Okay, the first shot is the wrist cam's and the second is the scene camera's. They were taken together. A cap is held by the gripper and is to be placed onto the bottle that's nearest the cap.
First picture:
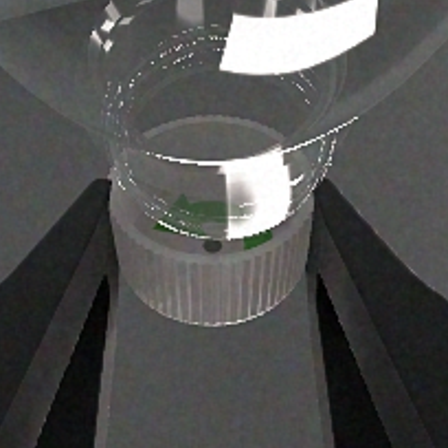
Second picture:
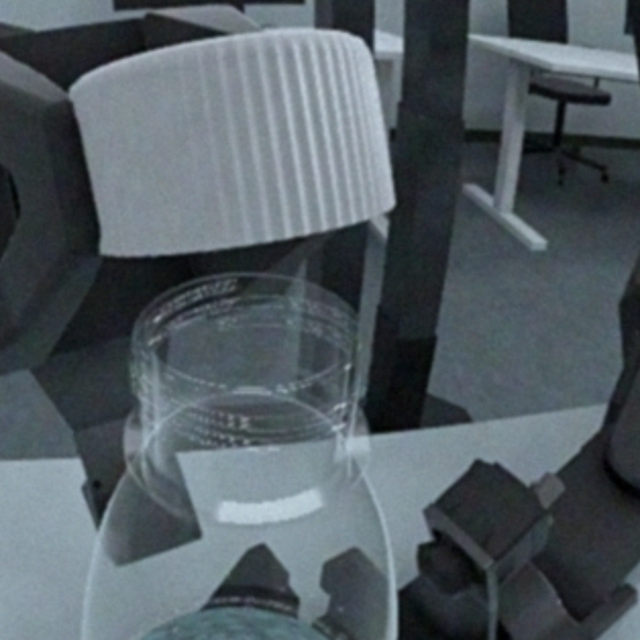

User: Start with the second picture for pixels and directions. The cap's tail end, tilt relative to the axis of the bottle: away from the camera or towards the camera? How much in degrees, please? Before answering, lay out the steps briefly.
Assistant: If it were straight, the cap would be seen about 68° from end-on
It's seen about 83° from end-on
Its tail end leans 83 - 68 = 15° away from the camera, so its leading end points towards the camera
Answer: 15° away
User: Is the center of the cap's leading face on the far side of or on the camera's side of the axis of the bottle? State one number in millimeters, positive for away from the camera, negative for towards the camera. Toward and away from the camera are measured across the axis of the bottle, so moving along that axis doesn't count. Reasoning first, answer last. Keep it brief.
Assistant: The second picture: leading end at x=243, y=220, bottle at x=249, y=324
The first picture: leading end at x=211, y=182, bottle at x=220, y=145
Let g be the gap along the axis, d the offset away from the second picture's camera, and s the offset to the right in the second picture
s ≈ -0.7 mm
In the second picture it looks 10.8 mm out along the axis: 0.85 g + 0.52 d = 10.8
In the first picture it looks 5.6 mm out along the axis: 0.5 g + 0.77 d - 0.39 s = 5.6
Solving: g = 14.1 mm, d = -2.2 mm
Answer: -2.2
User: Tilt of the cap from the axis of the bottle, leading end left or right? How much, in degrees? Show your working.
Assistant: Leading end at x=243, y=220
10 mm back along its center line: x=227, y=125
If it were straight, that would be at x=242, y=127
The difference has a component of 15.0 px left
At about 9.98 px/mm, that's 15.0 / 9.98 = 1.5 mm
Its tail end leans asin(1.5 / 10) = 9° that way, so its leading end points right
Answer: 9° right
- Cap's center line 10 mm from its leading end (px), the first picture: x=211, y=225
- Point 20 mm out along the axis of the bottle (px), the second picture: x=249, y=158
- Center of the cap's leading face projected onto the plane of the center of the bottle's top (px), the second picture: x=243, y=334
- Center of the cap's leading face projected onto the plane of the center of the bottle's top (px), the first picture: x=208, y=135
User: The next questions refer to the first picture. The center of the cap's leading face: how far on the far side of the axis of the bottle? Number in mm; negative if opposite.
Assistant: 1.6
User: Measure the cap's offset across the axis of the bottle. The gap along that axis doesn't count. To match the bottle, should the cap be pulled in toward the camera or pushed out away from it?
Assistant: Pulled in
